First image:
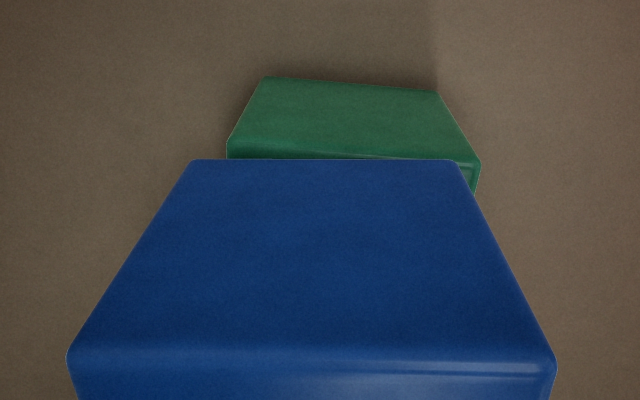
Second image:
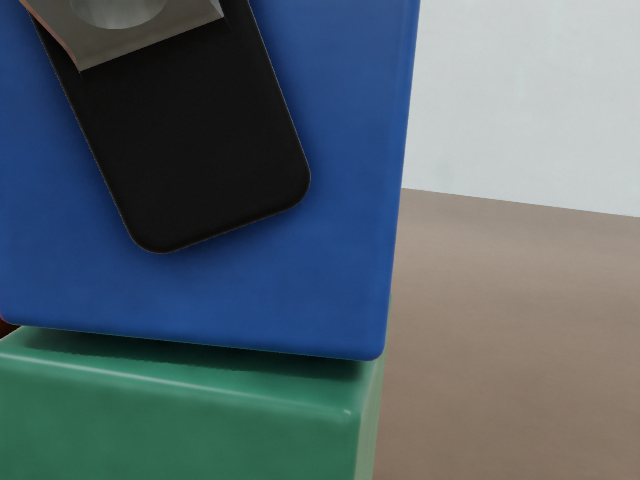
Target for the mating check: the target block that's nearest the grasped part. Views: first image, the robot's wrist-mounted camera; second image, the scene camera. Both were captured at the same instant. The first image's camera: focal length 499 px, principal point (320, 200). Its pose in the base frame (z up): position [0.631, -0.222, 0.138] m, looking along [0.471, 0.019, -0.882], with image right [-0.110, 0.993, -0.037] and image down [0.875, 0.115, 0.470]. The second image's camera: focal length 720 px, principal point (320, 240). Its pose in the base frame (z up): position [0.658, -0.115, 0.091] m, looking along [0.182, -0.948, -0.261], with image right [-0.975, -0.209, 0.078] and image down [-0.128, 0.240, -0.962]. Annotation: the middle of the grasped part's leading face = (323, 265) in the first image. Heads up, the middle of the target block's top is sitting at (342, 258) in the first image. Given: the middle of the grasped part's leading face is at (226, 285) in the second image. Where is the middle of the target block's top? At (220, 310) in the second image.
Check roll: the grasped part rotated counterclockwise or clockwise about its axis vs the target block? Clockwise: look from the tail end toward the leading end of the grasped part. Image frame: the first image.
Counterclockwise
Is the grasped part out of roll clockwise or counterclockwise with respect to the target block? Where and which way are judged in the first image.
Counterclockwise
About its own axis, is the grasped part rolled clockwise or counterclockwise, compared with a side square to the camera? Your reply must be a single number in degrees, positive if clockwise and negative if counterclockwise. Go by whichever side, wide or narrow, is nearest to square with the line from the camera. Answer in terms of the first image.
-3
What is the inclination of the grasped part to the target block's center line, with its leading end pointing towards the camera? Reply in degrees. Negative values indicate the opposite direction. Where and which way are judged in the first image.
0
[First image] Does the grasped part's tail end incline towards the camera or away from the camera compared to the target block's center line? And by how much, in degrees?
0°
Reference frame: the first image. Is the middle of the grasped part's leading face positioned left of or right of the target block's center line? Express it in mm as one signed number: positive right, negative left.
-4.0
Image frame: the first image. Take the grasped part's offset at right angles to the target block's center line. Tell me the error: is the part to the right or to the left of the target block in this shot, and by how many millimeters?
To the left, 4.0 millimeters
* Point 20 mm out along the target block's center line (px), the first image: (342, 323)
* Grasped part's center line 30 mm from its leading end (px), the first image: (317, 380)
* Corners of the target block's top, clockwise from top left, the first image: (224, 139), (485, 161), (436, 353), (227, 336)
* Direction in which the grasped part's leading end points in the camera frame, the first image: [0.03, -0.47, 0.88]
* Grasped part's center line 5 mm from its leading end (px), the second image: (227, 254)
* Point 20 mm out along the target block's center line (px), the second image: (225, 182)
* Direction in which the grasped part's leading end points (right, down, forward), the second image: [-0.07, 0.96, 0.26]
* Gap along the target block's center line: 2.8 mm
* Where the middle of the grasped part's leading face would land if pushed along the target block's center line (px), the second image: (225, 301)
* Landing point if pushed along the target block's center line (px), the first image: (323, 258)
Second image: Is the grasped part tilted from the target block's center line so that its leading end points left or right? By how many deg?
0°
